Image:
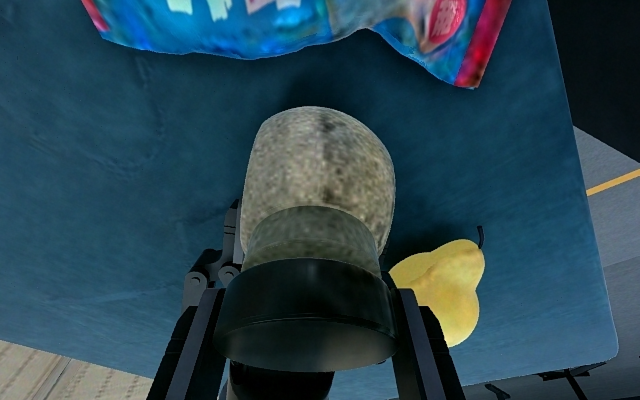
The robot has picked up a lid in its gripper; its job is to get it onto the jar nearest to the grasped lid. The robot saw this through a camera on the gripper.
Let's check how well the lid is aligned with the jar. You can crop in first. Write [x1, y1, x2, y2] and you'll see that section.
[120, 100, 420, 400]
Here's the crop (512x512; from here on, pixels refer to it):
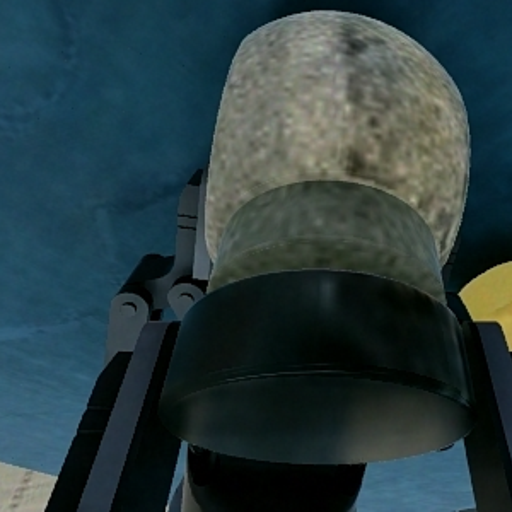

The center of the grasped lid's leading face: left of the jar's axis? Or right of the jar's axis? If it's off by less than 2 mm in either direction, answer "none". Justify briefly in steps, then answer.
Leading end at (322, 340), jar at (325, 317)
Gap along the axis ≈ 4.9 mm
Pushed straight on, it lands at (323, 320)
Its miss has a component of 2.5 px left
Scale that way ≈ 4.35 px/mm
Offset = 2.5 / 4.35 = 0.6 mm
So: none

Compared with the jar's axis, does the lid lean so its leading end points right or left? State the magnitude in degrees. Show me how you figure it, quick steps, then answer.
Leading end at (322, 340)
10 mm back along its center line: (320, 388)
If it were straight, that would be at (319, 386)
The difference has a component of 0.7 px right
At about 4.87 px/mm, that's 0.7 / 4.87 = 0.1 mm
Its rear end leans asin(0.1 / 10) = 1° that way, so its leading end points left
So: 1° left

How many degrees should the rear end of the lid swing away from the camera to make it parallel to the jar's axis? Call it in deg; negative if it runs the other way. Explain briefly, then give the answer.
If it were straight, the lid would be seen about 62° from end-on
It's seen about 67° from end-on
Its rear end leans 67 - 62 = 5° farther from the camera, so its leading end points closer to the camera
So: -5
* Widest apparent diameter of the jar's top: 243 px
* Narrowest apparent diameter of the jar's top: 133 px
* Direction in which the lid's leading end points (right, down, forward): [0.00, -0.71, 0.71]
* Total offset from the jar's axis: 1.7 mm
